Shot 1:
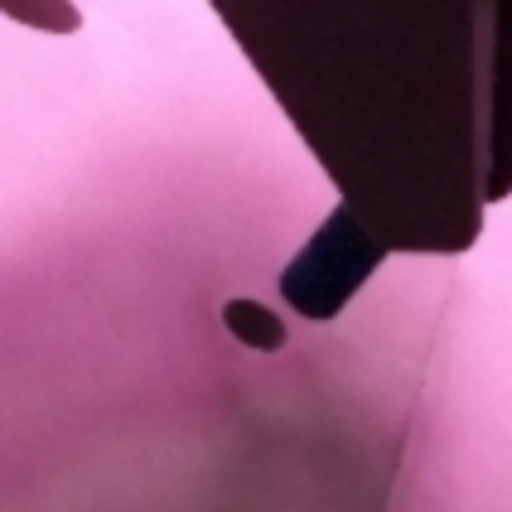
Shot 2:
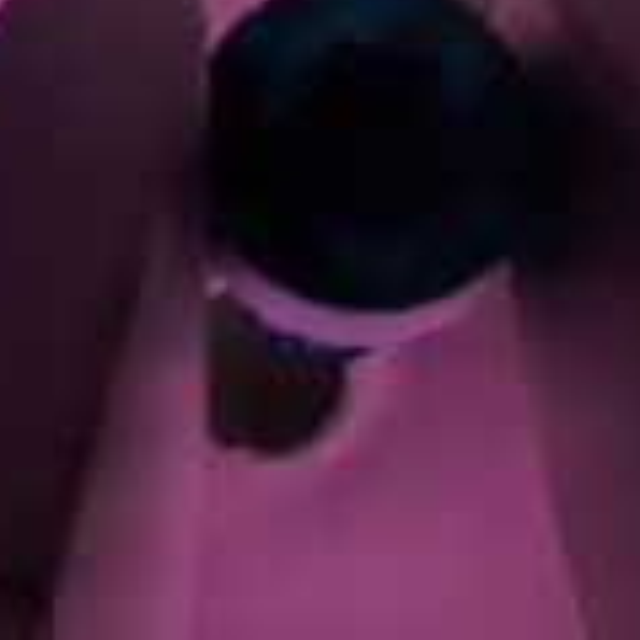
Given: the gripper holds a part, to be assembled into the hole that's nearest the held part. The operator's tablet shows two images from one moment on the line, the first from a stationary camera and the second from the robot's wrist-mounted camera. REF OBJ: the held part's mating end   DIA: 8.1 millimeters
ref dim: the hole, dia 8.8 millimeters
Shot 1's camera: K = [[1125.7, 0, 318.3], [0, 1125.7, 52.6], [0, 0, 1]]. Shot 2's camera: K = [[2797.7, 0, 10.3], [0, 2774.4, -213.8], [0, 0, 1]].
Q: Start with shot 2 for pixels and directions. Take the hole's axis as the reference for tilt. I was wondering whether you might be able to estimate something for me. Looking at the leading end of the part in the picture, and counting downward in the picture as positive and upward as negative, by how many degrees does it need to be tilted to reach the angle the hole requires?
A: -7°
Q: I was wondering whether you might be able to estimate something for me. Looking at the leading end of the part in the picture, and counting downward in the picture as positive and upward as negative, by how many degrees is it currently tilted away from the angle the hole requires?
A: +7°
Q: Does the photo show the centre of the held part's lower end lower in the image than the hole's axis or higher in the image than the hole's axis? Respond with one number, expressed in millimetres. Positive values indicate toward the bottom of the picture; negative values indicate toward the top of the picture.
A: -3.8
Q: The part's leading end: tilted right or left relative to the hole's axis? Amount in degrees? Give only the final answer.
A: 1 degree left
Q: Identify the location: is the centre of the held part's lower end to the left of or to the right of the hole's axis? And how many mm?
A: 2.5 mm right
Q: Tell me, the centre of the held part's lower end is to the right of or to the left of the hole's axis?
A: Right
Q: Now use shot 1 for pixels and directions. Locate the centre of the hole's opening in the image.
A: [256, 324]
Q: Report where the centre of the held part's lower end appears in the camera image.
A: [306, 295]
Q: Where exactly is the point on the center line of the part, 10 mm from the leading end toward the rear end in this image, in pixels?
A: [354, 239]
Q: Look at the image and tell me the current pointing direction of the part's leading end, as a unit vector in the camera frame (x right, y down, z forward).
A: [-0.55, 0.73, 0.41]
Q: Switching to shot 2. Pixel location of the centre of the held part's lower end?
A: [323, 273]
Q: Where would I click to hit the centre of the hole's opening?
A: [266, 362]
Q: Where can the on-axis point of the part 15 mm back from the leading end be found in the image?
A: [343, 208]
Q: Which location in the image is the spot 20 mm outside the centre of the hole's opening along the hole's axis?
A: [273, 356]
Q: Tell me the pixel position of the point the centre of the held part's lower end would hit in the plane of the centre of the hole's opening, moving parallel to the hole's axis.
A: [316, 281]
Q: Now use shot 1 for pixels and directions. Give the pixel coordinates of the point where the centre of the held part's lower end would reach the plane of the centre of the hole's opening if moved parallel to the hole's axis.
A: [272, 351]
